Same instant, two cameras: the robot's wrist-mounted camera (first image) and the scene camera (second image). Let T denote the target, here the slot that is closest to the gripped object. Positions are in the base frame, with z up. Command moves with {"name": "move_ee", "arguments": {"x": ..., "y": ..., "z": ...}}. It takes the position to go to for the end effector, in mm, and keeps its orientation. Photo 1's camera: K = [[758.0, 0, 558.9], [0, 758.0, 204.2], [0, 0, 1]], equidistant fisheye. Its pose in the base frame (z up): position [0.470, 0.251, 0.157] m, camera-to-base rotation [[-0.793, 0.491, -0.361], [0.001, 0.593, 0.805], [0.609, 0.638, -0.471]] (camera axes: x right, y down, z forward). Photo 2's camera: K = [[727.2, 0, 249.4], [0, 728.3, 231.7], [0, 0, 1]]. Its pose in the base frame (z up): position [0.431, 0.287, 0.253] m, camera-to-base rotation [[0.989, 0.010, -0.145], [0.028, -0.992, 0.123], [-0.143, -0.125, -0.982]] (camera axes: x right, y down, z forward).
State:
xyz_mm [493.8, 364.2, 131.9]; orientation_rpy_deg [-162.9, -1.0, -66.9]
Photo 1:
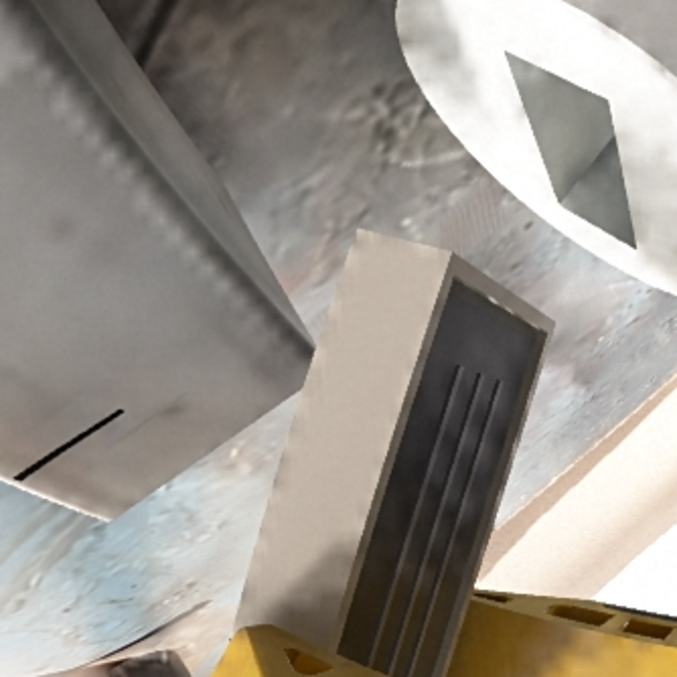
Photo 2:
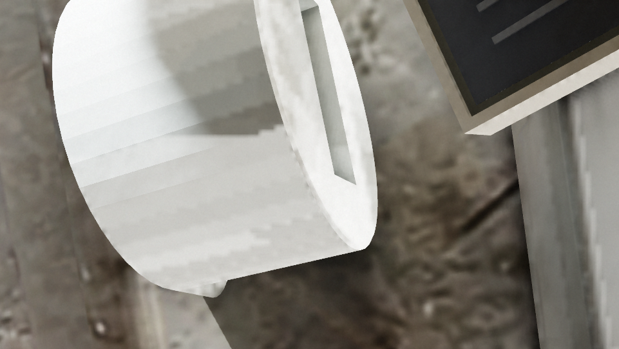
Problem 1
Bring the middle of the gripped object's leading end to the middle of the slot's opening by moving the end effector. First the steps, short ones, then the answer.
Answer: Now at [493.8, 364.2, 131.9]
Move by [-22.9, -5.9, -4.0]
x: 493.8 - 22.9 = 470.9
y: 364.2 - 5.9 = 358.3
z: 131.9 - 4.0 = 127.9
Answer: {"name": "move_ee", "arguments": {"x": 470.9, "y": 358.3, "z": 127.9}}

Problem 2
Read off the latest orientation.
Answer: [-162.9, -1.0, -66.9]
